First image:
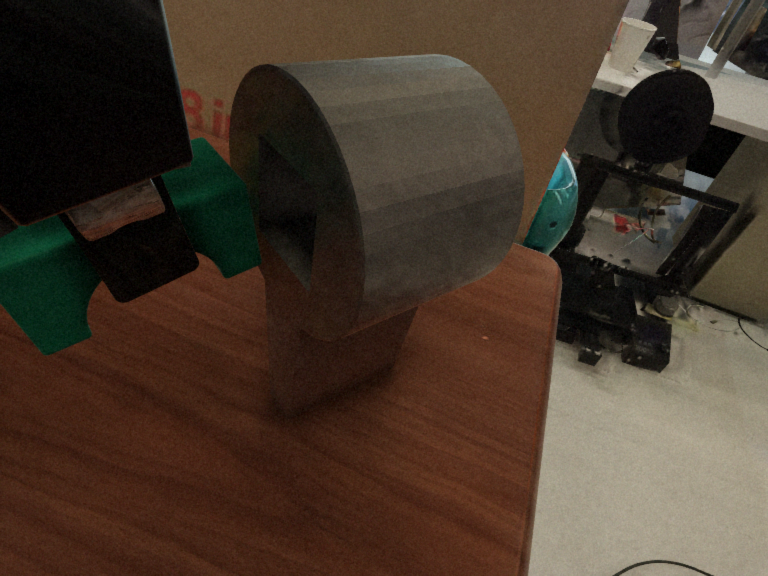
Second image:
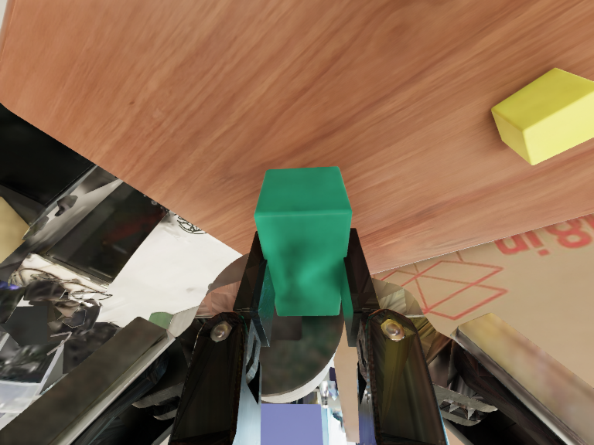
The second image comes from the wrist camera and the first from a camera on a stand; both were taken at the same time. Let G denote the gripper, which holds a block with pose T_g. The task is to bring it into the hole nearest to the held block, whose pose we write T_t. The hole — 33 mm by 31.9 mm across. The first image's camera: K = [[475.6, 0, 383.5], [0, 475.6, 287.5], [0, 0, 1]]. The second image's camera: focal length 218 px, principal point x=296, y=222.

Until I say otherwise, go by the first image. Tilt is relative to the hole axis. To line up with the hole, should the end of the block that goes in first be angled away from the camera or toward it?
away
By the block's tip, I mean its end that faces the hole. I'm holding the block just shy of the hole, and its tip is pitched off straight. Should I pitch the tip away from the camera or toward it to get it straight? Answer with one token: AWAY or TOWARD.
AWAY
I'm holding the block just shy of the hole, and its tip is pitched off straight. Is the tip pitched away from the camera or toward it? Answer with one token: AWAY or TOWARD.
TOWARD
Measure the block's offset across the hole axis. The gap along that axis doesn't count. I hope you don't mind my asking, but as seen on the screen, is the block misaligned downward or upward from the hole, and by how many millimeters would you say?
Upward, 6.6 mm
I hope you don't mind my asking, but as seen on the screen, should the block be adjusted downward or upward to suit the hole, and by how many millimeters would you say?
Downward, 6.6 mm
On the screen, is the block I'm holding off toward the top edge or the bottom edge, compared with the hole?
top
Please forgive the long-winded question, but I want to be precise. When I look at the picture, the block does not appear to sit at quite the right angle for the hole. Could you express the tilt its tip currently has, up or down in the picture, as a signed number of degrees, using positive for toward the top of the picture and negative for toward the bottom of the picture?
+7°
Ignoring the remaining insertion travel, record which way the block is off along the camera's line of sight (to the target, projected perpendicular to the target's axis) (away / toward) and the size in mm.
Away, 18.6 mm
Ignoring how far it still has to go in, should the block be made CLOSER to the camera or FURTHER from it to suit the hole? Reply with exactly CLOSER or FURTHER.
CLOSER
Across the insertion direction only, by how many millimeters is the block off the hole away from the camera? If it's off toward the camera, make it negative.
+18.6 mm
